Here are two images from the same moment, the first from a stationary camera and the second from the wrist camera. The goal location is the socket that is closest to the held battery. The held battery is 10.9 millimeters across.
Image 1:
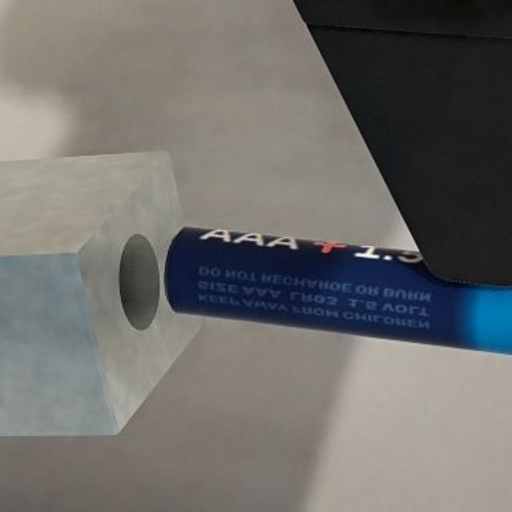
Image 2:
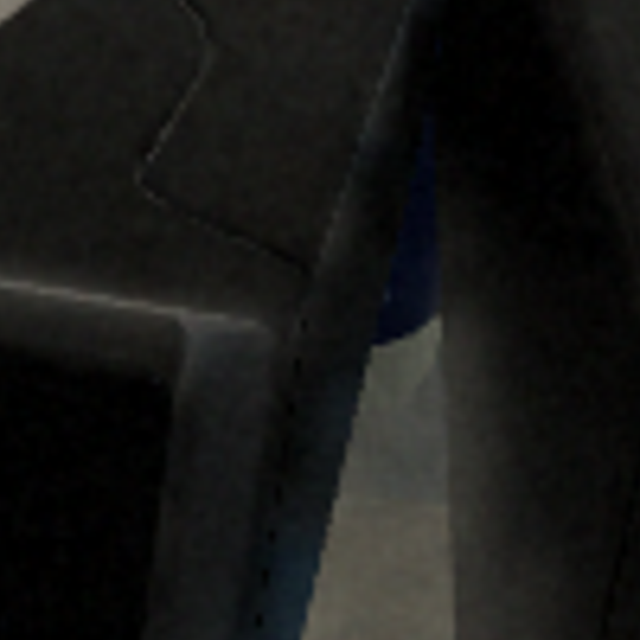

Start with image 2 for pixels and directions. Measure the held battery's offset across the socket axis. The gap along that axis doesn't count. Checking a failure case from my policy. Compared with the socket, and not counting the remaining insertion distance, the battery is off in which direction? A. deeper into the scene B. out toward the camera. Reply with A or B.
B
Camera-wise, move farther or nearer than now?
Farther
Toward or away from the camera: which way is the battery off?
Toward the camera
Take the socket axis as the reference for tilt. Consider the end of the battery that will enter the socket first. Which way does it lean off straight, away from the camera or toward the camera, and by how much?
Toward the camera, 9°
